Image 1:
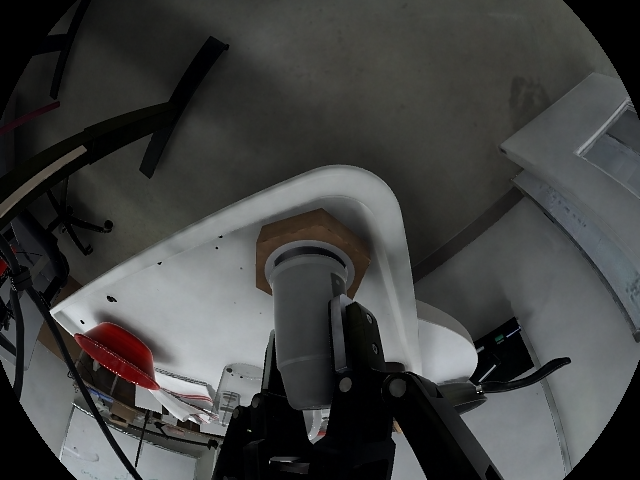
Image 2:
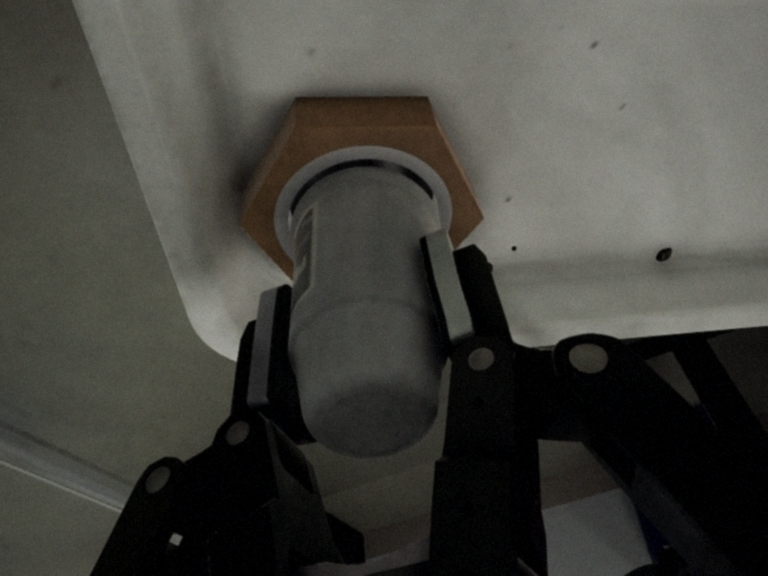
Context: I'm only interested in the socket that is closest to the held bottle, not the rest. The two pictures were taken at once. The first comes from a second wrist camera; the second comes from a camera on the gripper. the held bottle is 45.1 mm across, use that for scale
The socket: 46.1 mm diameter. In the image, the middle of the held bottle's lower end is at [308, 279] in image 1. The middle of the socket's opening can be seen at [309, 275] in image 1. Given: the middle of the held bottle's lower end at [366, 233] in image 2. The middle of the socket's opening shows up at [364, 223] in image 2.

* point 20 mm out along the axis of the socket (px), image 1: [307, 302]
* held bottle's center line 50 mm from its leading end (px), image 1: [316, 361]
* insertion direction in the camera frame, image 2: [-0.10, -0.72, 0.69]
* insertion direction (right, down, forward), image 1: [0.01, -0.61, 0.80]
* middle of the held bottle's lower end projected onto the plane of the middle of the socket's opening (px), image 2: [365, 225]
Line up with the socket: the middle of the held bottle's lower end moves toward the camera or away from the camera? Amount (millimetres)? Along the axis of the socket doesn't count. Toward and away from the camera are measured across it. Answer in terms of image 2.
toward, 1.1 mm
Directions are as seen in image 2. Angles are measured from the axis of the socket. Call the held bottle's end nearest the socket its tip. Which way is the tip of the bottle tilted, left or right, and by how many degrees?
Right, 3 degrees
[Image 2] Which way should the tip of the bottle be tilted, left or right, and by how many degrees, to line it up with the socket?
Left, 3 degrees
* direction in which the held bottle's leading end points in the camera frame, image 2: [-0.04, -0.61, 0.79]
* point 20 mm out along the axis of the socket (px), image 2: [369, 268]
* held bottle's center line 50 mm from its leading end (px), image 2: [368, 347]
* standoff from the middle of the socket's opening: 3.7 mm
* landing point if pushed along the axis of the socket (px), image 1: [308, 274]
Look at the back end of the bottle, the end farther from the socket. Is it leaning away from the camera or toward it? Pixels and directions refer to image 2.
Toward it
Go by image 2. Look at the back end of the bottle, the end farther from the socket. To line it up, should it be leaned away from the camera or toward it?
Away
